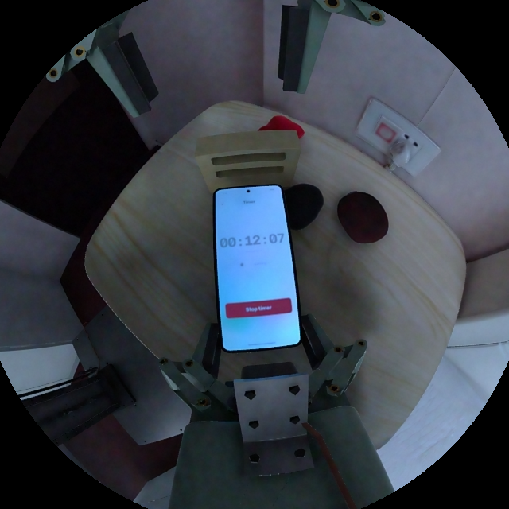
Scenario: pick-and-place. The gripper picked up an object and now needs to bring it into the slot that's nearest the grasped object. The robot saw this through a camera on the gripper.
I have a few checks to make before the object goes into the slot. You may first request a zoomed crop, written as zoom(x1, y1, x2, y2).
zoom(40, 120, 340, 420)
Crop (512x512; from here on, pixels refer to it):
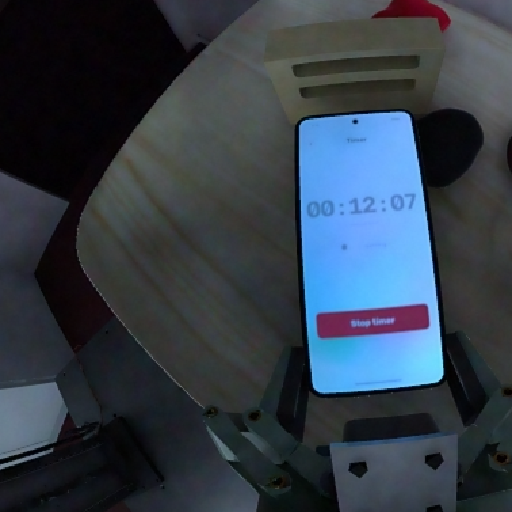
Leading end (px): x=354, y=114
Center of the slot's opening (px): x=357, y=87
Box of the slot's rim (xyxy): [298, 78, 416, 99]
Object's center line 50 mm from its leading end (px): x=360, y=188
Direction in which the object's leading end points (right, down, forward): [-0.09, -0.97, 0.24]
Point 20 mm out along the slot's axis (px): x=359, y=112
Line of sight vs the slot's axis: 52 degrees
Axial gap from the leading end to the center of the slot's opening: 21.5 mm
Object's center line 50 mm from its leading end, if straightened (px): x=360, y=188
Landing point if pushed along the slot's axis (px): x=352, y=88
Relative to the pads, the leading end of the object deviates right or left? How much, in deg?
0 degrees
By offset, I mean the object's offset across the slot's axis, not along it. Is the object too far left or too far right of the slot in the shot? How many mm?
Left, 3.6 mm
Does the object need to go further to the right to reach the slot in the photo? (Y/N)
Y
